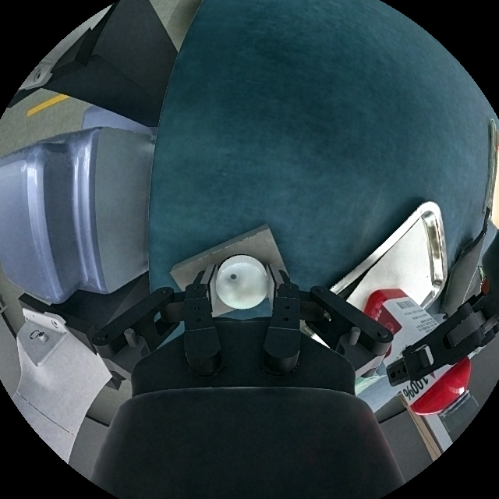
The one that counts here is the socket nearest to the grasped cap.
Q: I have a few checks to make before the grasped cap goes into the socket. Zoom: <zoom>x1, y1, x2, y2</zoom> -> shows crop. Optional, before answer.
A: <zoom>190, 220, 300, 330</zoom>
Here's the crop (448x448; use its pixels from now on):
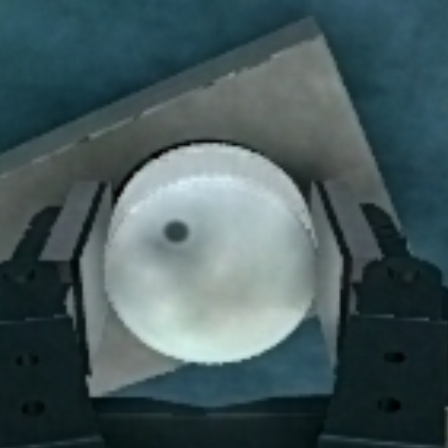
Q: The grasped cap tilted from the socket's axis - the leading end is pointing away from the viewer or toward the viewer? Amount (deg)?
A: 4.6° away
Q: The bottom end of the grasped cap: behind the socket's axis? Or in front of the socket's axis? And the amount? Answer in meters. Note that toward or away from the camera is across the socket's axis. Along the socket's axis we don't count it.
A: 0.0003 m in front
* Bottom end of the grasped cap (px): (210, 236)
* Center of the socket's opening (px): (207, 231)
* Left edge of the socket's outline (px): (108, 234)
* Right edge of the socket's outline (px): (307, 226)
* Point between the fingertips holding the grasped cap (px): (211, 237)
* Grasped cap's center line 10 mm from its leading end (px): (211, 258)
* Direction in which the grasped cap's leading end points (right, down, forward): [-0.05, -0.30, 0.95]
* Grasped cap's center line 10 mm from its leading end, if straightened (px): (212, 262)
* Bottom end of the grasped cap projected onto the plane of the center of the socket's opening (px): (210, 229)
